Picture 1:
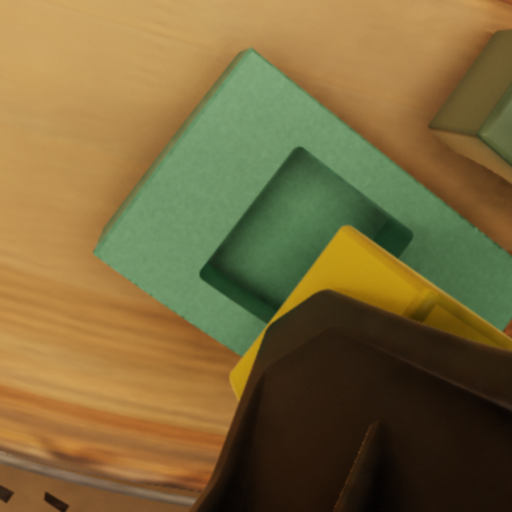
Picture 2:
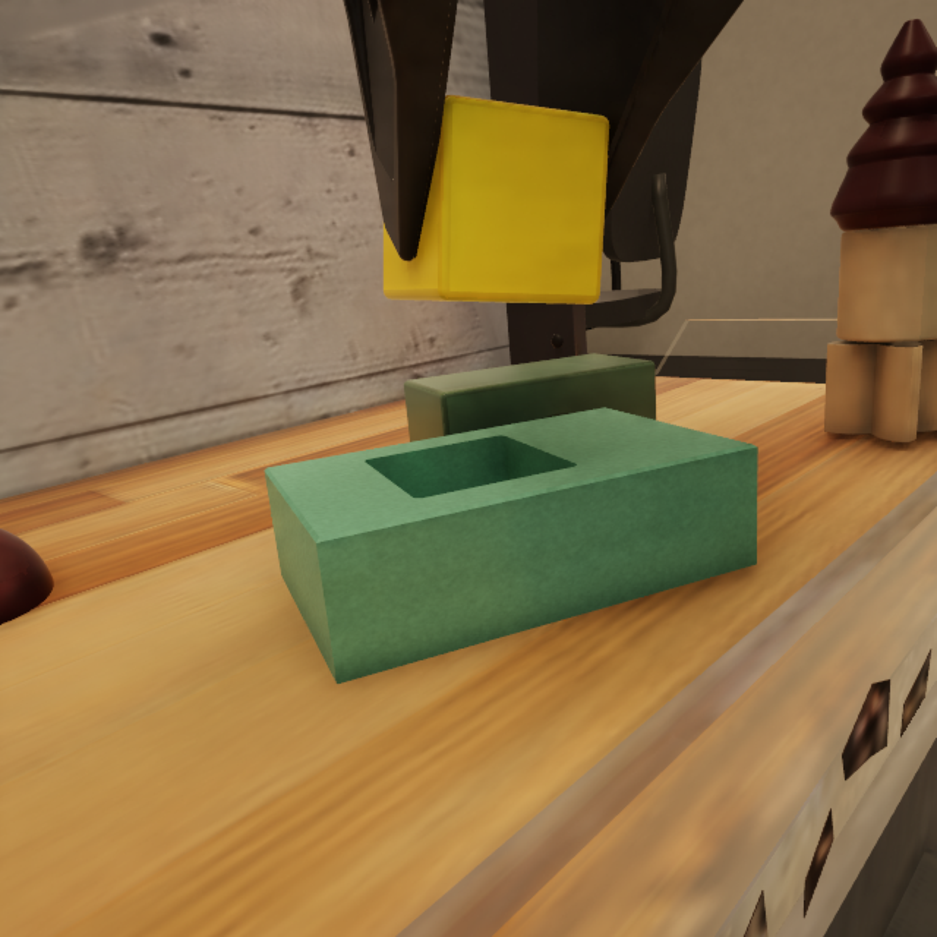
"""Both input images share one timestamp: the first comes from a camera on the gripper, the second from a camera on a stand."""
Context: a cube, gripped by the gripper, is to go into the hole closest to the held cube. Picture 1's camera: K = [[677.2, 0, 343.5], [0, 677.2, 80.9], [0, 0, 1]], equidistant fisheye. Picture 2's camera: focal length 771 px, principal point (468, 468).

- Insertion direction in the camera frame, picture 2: [0.09, 0.96, 0.26]
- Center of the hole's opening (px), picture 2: (464, 462)
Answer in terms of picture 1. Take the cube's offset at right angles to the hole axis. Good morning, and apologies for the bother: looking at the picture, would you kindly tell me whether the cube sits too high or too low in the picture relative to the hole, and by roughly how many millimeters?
Too low, by 7 mm
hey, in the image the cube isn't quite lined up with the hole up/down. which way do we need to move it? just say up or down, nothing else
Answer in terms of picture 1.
up
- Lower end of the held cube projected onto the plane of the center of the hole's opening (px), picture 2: (498, 463)
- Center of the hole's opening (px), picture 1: (309, 255)
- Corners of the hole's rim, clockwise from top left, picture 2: (362, 460), (502, 434), (580, 465), (415, 499)
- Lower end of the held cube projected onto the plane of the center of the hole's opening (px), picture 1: (313, 288)
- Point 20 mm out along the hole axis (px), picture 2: (454, 356)
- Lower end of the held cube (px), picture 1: (352, 342)
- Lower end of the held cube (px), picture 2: (485, 301)
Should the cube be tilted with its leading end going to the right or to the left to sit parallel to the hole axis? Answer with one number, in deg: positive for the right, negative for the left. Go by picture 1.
6
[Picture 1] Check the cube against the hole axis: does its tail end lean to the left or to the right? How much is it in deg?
6 degrees right
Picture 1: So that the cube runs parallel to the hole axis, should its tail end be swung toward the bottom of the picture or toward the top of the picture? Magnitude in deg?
4 degrees up
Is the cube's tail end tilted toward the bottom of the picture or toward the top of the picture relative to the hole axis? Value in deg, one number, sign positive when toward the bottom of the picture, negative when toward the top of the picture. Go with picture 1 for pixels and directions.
4
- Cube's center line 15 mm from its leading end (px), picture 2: (488, 211)
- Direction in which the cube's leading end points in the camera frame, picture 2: [-0.02, 0.98, 0.21]
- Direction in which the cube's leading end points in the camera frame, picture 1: [-0.34, -0.07, 0.94]
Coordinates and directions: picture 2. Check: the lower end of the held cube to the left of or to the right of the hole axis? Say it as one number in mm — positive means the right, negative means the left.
6
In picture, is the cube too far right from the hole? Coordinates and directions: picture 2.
Yes
